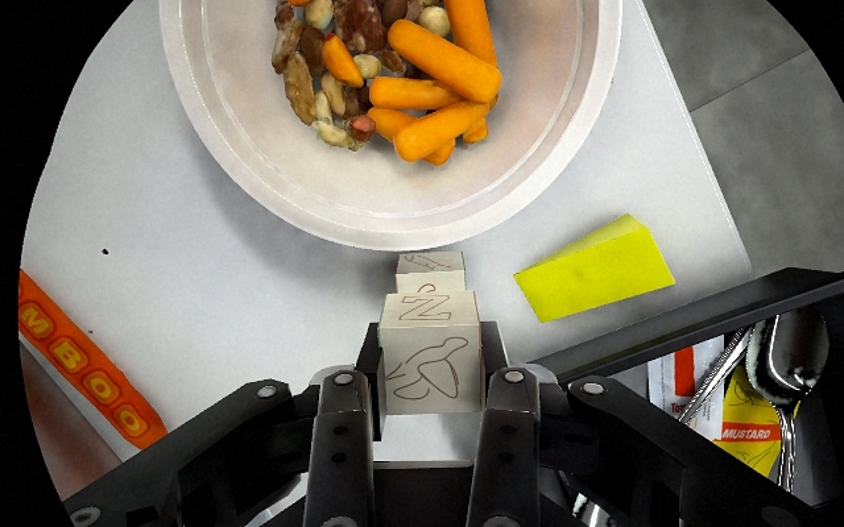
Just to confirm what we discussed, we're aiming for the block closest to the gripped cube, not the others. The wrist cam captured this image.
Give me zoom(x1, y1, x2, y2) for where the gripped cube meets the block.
zoom(270, 170, 530, 430)
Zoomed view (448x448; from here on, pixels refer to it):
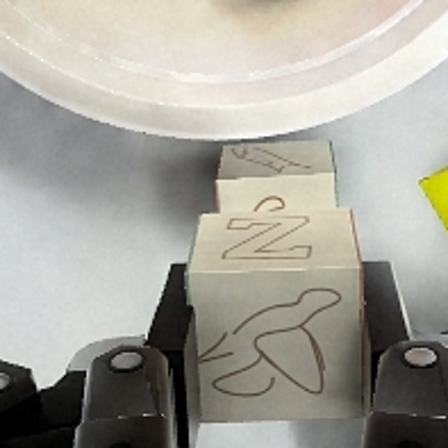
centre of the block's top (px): [279, 230]
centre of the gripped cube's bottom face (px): [278, 277]
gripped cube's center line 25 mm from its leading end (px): [277, 335]
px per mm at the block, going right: 3.9
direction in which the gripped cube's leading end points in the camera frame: [0.02, -0.30, 0.95]
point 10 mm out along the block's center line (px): [279, 246]
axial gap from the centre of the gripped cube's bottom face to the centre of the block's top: 0.0485 m
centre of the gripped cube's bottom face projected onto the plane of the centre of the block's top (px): [279, 196]

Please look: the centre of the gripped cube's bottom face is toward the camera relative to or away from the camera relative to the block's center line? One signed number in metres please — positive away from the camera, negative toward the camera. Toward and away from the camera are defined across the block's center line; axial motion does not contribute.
-0.0092

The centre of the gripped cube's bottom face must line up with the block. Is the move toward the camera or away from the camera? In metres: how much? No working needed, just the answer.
away, 0.0092 m

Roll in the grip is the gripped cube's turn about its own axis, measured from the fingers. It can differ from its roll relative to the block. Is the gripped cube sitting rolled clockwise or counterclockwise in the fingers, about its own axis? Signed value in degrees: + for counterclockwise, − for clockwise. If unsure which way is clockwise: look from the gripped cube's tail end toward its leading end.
+1.4

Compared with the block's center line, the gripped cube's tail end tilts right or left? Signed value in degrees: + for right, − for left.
-0.1

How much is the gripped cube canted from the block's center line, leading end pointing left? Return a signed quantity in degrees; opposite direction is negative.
-0.1
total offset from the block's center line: 0.0092 m
